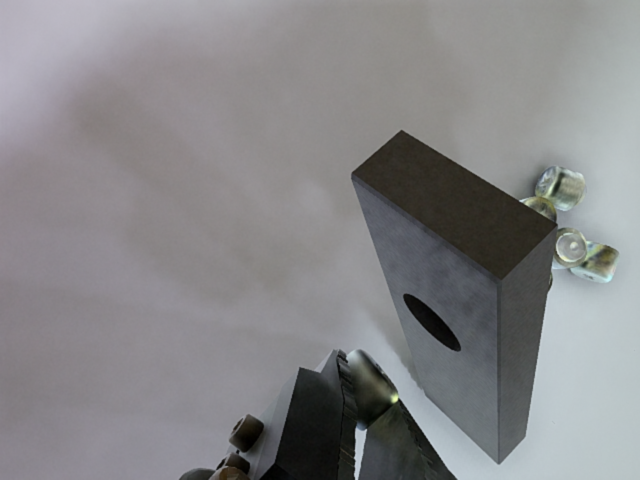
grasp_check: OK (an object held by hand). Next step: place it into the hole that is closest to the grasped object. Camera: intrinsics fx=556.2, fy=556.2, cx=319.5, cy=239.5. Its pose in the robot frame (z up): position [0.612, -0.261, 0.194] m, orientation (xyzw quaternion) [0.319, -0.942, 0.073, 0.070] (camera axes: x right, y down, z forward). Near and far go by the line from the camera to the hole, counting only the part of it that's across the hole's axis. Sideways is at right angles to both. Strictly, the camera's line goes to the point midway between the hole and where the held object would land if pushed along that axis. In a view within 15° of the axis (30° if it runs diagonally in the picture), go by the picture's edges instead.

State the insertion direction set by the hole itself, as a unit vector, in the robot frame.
[-0.20, -0.98, 0.00]
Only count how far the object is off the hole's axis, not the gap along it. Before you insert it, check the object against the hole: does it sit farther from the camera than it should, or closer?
Farther
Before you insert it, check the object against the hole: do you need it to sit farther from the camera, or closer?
Closer
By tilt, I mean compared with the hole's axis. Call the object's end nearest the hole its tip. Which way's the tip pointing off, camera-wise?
Toward the camera.
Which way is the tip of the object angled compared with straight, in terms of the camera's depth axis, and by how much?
Toward the camera, 11°
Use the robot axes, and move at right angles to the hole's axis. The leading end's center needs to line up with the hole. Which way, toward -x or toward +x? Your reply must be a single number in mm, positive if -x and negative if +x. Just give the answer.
-0.8
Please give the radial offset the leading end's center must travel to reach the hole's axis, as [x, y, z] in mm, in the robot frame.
[0.8, -0.2, 3.0]
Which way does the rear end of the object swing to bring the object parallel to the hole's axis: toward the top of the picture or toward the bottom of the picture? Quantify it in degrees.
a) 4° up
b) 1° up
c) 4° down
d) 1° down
c
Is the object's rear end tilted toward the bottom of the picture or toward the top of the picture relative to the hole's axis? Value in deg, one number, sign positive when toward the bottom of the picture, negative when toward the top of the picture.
-4
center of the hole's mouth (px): (431, 322)
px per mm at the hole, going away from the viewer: 1.1
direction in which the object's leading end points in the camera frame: [0.76, -0.65, 0.00]
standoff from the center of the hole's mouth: 15.0 mm
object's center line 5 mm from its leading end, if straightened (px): (365, 385)
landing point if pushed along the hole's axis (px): (428, 324)
